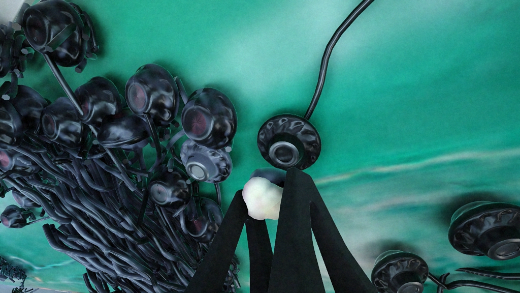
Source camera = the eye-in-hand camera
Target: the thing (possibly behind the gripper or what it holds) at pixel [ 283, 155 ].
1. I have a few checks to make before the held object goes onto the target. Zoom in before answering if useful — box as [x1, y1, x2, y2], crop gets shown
[220, 130, 330, 240]
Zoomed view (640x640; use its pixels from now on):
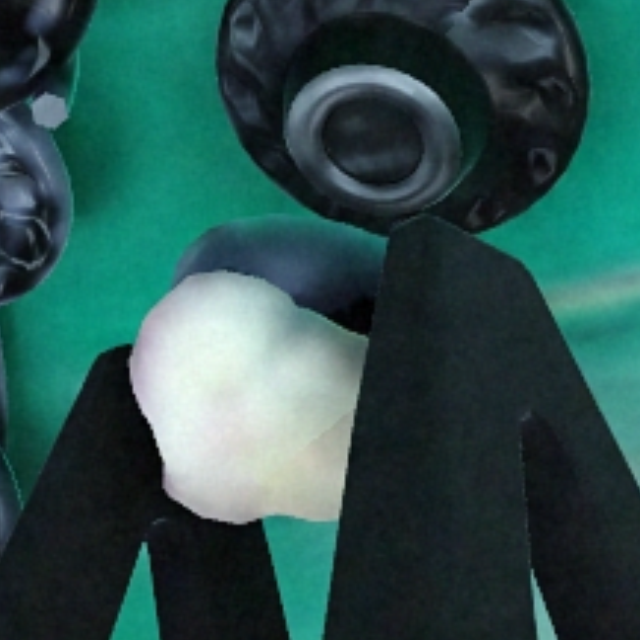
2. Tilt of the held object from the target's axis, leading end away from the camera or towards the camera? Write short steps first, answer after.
If it were straight, the held object would be seen about 43° from end-on
It's seen about 55° from end-on
Its rear end leans 55 - 43 = 12° away from the camera, so its leading end points towards the camera
=> towards
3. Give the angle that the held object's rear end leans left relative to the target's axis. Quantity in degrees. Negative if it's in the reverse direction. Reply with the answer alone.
-7
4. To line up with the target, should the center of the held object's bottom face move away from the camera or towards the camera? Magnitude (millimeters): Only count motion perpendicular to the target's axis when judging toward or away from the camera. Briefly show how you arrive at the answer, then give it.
Leading end at (312, 309), target at (371, 145)
Gap along the axis ≈ 22.9 mm
Pushed straight on, it lands at (369, 163)
Its miss has a component of 16.7 px away from the camera
Scale that way ≈ 8.07 px/mm
Offset = 16.7 / 8.07 = 2.1 mm
=> towards, 2.1 mm
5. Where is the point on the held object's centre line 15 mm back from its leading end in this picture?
(278, 462)
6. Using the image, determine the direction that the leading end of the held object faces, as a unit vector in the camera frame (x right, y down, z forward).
[0.22, -0.69, 0.68]
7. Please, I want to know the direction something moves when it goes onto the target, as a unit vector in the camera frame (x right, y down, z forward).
[0.30, -0.51, 0.81]
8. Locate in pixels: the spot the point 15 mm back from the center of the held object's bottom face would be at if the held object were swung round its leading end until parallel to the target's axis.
(264, 433)
